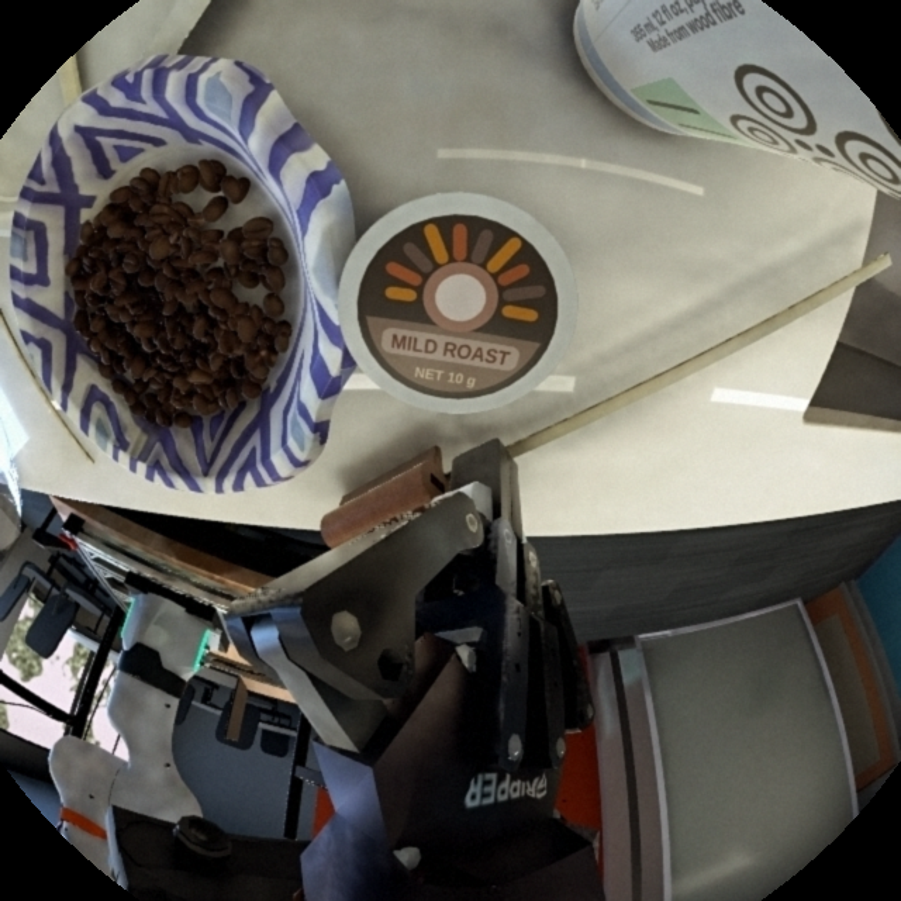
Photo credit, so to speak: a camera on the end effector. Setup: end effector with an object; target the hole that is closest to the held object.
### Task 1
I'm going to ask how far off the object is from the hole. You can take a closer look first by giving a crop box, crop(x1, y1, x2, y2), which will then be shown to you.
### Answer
crop(360, 390, 510, 540)
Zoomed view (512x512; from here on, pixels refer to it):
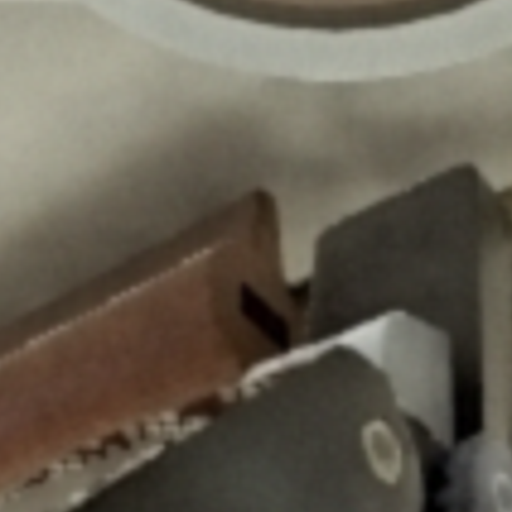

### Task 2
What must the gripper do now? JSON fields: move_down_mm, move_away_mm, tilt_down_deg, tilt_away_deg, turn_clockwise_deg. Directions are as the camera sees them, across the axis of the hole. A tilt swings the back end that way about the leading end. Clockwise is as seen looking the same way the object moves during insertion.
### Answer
{"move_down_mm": -0.3, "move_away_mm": -8.8, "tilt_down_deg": -1, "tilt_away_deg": 1, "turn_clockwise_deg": -19}

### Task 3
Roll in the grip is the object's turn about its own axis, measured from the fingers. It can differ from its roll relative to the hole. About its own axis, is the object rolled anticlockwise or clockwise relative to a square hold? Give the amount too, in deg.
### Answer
Unclear from this view: somewhere between 44° clockwise and 1° anticlockwise. I'd look again from closer, or from another side.

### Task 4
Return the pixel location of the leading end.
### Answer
[298, 304]

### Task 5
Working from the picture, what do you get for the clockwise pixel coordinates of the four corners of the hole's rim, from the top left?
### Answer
[241, 279], [289, 324], [288, 356], [238, 311]

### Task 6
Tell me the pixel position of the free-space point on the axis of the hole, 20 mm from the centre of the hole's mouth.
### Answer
[415, 244]

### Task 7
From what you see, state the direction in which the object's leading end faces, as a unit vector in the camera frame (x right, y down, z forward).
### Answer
[-0.81, 0.41, 0.41]

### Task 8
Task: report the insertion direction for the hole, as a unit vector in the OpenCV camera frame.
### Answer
[-0.81, 0.43, 0.40]

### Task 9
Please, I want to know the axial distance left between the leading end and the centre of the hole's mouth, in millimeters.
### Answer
0.2 mm

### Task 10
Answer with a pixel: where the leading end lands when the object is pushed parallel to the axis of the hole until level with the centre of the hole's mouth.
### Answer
[297, 305]
